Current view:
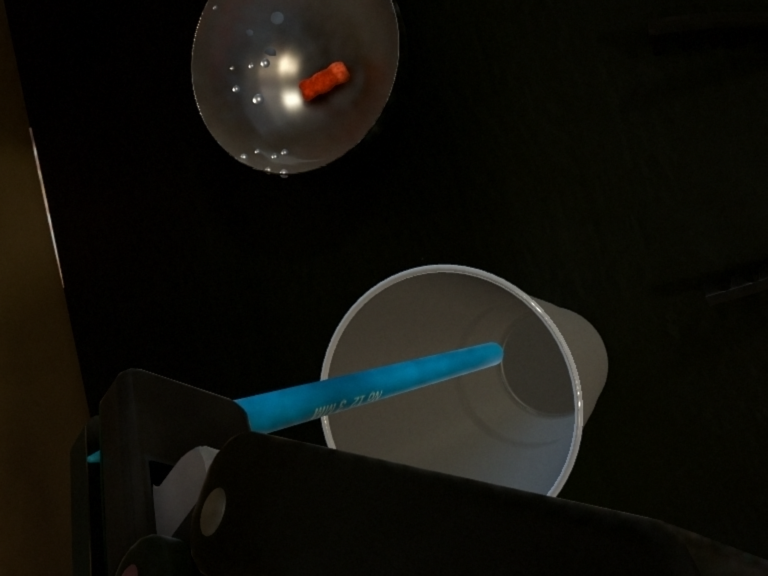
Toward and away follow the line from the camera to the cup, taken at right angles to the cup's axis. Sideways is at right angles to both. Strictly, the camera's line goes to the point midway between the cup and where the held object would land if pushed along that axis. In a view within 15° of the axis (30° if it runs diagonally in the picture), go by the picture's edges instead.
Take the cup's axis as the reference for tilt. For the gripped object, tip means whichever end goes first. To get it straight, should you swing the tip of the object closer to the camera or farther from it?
farther

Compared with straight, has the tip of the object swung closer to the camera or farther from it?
closer

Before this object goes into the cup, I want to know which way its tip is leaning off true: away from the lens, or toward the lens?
Toward the lens

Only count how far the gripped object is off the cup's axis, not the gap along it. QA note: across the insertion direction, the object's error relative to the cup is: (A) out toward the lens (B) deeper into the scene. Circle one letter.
A

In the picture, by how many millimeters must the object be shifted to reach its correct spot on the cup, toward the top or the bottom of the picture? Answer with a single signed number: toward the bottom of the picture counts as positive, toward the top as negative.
+10.5 mm
